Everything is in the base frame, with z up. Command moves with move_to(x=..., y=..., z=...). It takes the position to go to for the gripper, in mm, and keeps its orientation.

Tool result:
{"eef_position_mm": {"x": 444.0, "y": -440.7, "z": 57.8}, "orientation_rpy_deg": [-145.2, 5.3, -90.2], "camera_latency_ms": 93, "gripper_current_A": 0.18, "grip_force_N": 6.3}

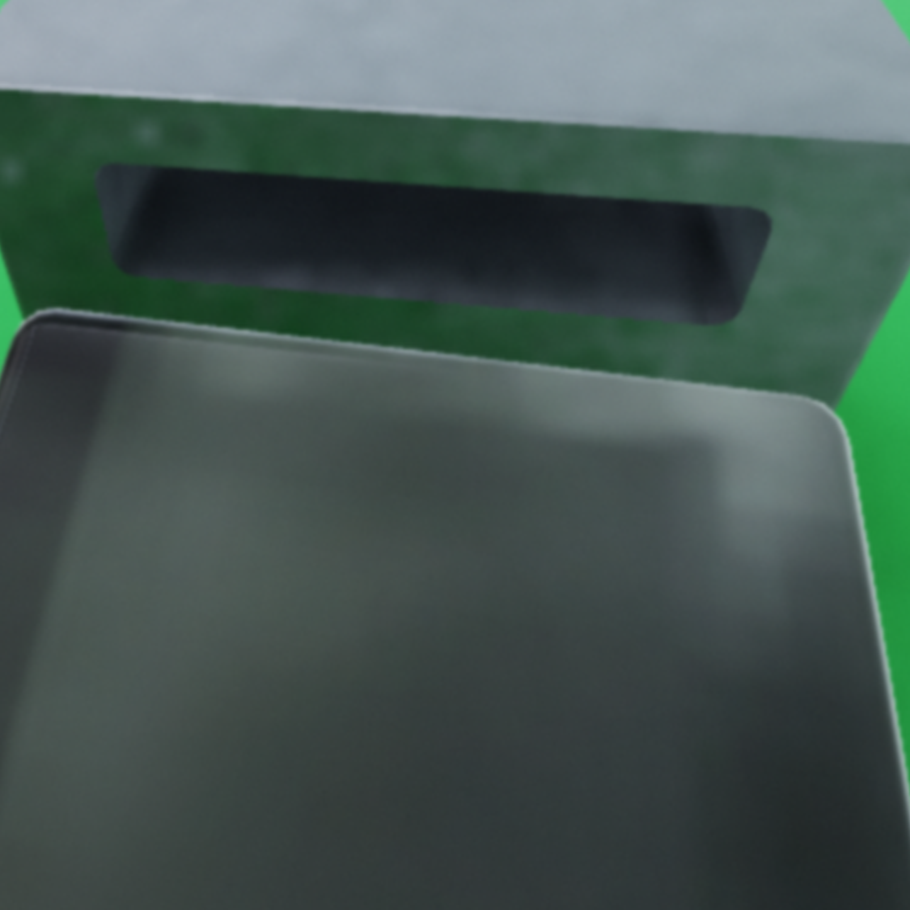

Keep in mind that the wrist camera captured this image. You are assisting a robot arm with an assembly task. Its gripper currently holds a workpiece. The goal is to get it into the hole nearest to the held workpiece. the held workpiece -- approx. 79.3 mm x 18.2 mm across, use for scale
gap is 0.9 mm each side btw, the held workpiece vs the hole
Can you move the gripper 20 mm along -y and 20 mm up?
move_to(x=444.0, y=-460.7, z=77.8)
